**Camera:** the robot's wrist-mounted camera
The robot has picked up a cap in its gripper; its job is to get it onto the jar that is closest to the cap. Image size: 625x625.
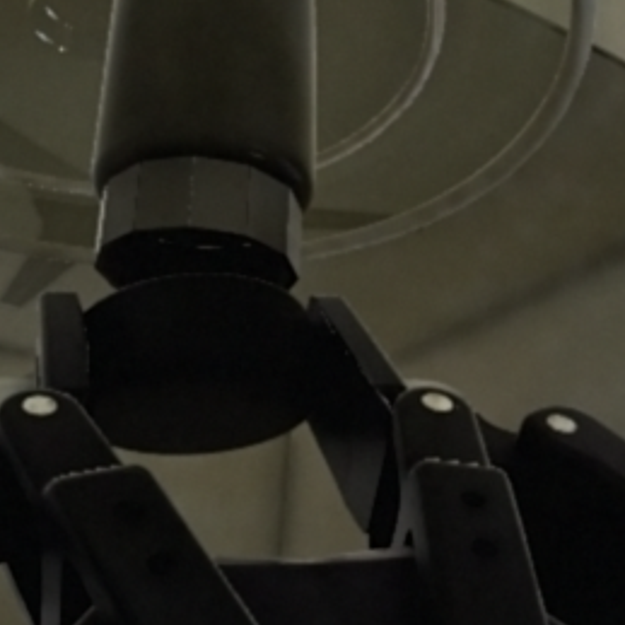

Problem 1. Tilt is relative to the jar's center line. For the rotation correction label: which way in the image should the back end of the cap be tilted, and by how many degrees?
Left, 9°
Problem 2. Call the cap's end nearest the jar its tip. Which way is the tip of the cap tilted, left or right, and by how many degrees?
Left, 9 degrees
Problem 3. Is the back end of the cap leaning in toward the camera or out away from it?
toward
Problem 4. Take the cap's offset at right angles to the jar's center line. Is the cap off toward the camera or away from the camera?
away from the camera
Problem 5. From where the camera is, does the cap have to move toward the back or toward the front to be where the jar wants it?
front
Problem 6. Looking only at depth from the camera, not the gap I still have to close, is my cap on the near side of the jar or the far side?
It's on the far side.
